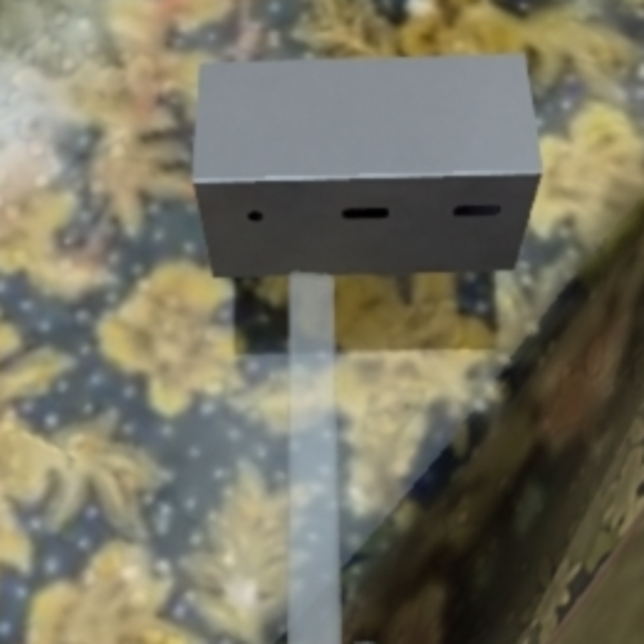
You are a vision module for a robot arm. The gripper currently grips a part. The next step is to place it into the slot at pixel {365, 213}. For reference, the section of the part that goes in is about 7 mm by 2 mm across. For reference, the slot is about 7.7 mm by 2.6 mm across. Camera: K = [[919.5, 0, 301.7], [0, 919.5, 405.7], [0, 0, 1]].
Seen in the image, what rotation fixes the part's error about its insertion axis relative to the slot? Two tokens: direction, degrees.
anticlockwise 11
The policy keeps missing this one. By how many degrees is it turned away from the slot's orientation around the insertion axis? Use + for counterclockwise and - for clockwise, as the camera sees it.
-11°
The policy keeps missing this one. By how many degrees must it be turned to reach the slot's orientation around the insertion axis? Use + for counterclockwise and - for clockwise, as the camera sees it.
11°
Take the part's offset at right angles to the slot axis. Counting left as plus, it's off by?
9.0 mm
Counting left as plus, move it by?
-9.0 mm
